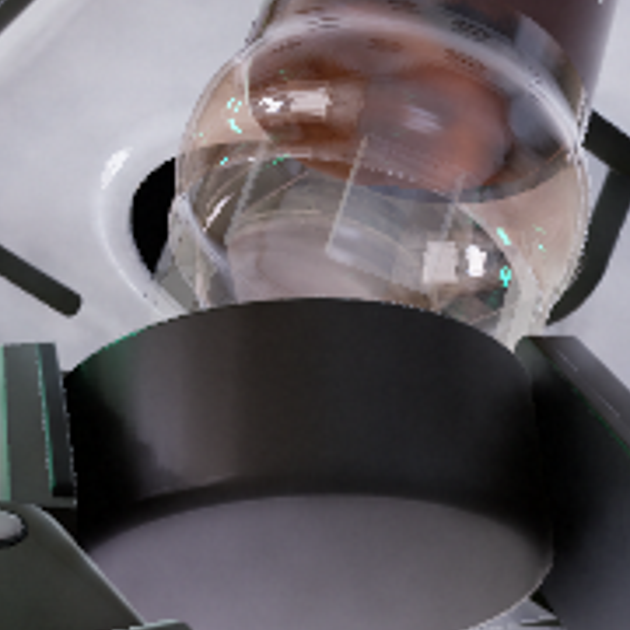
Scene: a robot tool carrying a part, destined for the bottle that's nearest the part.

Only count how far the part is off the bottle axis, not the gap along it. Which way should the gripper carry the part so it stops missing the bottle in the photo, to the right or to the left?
It should carry it to the right.

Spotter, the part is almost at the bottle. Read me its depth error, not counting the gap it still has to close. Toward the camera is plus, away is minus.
+9.1 mm

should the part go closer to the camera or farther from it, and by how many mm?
farther from the camera, 9.1 mm

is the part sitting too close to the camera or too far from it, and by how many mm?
too close to the camera, 9.1 mm

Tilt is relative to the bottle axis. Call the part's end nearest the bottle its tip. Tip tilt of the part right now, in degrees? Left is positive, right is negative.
+20°

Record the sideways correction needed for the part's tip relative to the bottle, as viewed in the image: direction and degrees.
Right, 20°

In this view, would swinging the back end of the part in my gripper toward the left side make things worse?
No
